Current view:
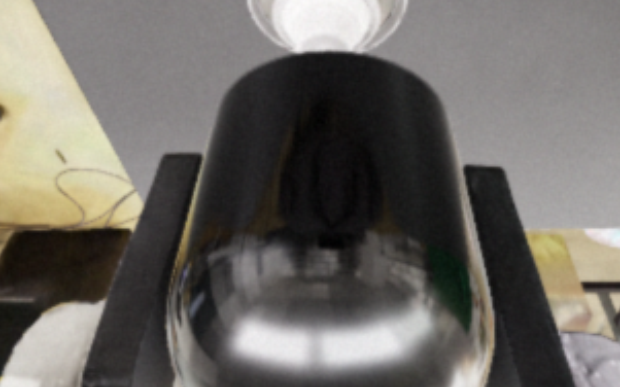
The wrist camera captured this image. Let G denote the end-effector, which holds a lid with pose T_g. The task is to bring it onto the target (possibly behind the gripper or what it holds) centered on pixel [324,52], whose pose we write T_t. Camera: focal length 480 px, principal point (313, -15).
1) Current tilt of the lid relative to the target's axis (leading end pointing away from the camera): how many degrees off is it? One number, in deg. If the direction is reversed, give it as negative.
0

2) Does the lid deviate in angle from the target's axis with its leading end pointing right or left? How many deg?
0°
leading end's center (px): (331, 136)
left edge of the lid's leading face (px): (214, 132)
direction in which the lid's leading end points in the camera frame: [0.05, -0.57, 0.82]
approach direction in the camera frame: [0.04, -0.57, 0.82]
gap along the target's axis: 26.9 mm
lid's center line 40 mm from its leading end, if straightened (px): (328, 348)
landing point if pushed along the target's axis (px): (332, 54)
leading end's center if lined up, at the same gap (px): (322, 135)
